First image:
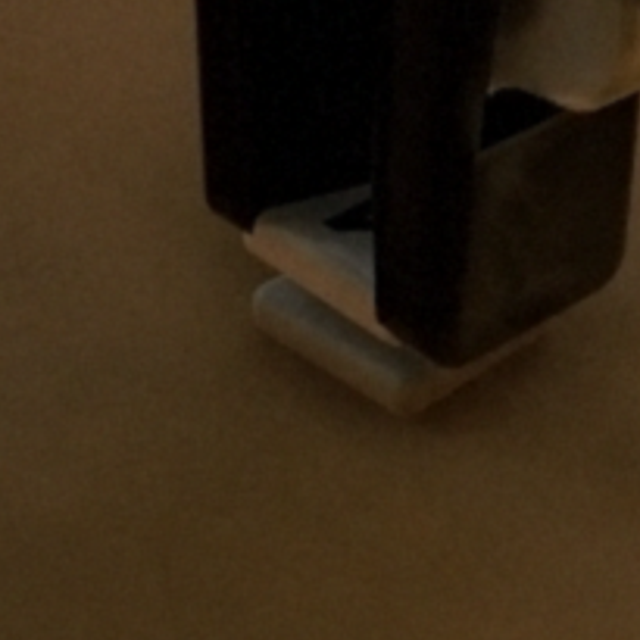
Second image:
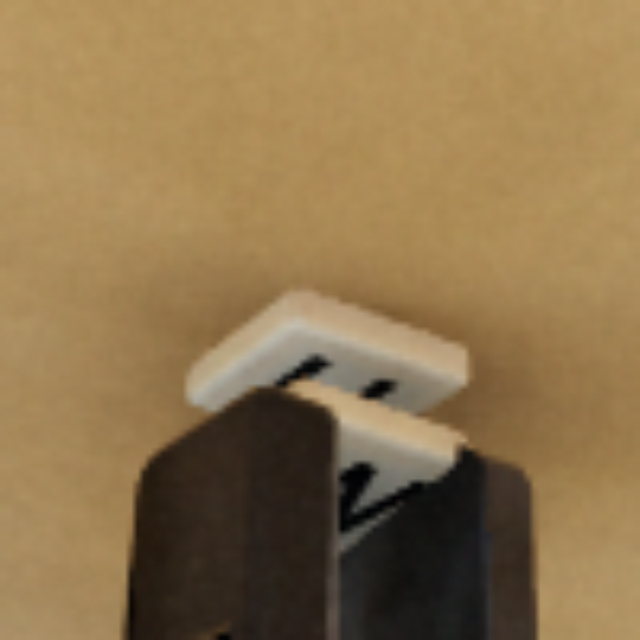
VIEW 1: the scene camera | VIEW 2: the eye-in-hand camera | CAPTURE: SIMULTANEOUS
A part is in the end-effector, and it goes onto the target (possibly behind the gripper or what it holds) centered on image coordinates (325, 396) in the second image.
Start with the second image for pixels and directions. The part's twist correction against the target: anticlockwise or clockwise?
The twist correction is anticlockwise.

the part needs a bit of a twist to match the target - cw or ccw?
ccw

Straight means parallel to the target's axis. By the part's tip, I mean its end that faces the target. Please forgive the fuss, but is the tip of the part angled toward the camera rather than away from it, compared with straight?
No

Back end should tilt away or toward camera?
away

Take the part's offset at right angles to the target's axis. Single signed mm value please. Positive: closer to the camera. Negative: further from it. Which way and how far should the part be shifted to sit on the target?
3.6

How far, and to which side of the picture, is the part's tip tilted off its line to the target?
7° to the left
